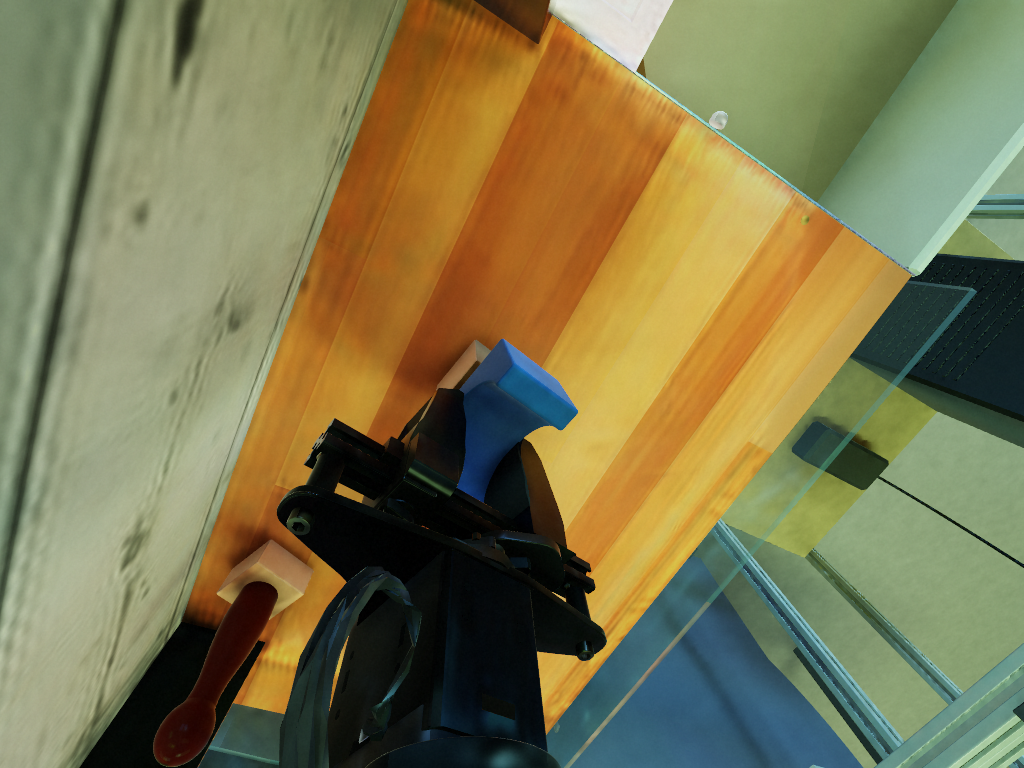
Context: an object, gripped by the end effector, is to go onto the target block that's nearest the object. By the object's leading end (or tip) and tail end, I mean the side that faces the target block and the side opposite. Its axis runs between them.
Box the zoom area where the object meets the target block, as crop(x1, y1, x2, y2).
crop(370, 270, 620, 520)
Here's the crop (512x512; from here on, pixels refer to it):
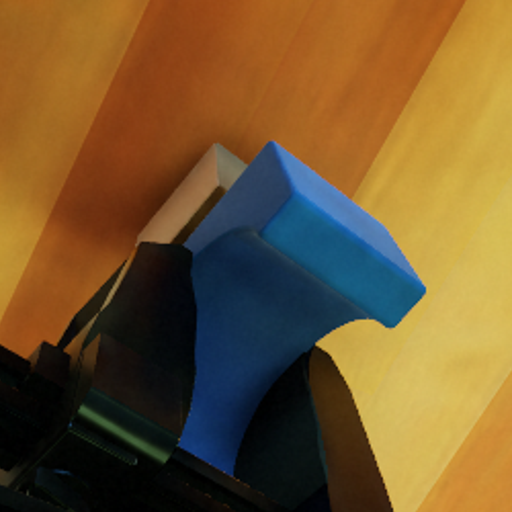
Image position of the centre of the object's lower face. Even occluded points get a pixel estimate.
(230, 299)
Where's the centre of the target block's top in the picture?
(229, 281)
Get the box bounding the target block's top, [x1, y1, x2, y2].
[123, 181, 333, 372]
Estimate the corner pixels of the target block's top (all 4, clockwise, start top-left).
(217, 181), (333, 268), (239, 372), (123, 294)
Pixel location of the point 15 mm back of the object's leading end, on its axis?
(240, 337)
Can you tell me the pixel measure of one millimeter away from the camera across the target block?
4.6
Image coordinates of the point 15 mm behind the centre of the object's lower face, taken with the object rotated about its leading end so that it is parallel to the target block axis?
(233, 336)
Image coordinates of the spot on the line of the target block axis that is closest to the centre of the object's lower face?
(229, 290)
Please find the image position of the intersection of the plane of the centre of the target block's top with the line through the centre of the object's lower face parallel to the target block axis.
(230, 290)
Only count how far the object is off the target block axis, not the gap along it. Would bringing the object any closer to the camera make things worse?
No
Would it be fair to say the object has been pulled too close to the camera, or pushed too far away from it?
pushed
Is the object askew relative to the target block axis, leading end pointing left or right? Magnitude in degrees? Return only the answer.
5° left
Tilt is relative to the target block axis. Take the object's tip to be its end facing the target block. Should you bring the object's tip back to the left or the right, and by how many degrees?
The right, 5°
